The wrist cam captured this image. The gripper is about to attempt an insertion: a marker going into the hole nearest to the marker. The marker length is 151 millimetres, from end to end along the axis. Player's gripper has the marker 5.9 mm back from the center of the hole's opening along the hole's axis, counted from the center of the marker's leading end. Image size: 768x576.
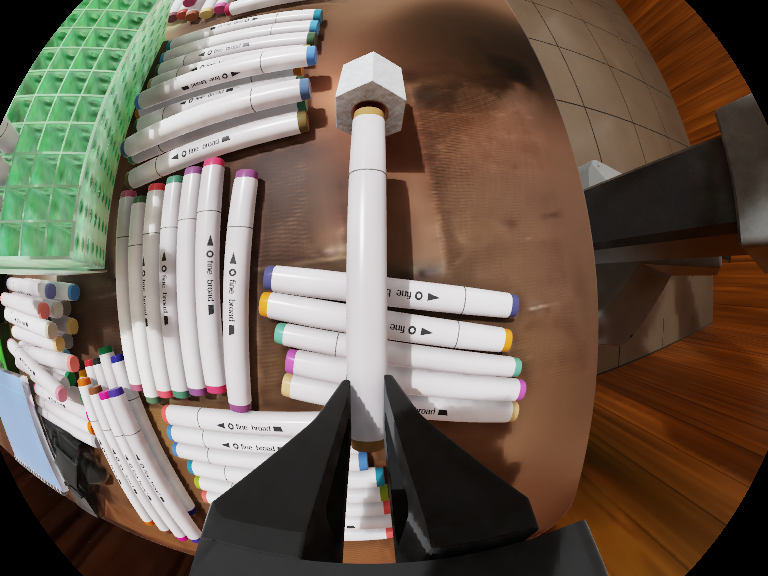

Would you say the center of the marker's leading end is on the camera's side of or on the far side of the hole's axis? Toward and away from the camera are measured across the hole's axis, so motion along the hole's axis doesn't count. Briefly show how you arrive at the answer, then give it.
Leading end at x=368, y=113, hole at x=369, y=113
Gap along the axis ≈ 5.9 mm
Pushed straight in, it lands at x=369, y=108
Its miss has a component of 5.7 px towards the camera
Scale that way ≈ 1.61 px/mm
Offset = 5.7 / 1.61 = 3.5 mm
Answer: camera's side
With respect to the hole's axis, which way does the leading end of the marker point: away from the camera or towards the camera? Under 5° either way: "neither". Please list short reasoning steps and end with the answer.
If it were straight, the marker would be seen about 31° from end-on
It's seen about 50° from end-on
Its back end leans 50 - 31 = 19° away from the camera, so its leading end points towards the camera
Answer: towards
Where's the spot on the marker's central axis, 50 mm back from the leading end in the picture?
x=367, y=205
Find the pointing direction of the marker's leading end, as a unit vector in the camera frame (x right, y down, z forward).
[0.00, -1.00, 0.10]
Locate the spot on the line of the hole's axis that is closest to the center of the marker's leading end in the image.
x=369, y=119
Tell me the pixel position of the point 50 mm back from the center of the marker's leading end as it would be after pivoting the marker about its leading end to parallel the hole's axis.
x=366, y=183
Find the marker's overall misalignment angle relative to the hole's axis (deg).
18°
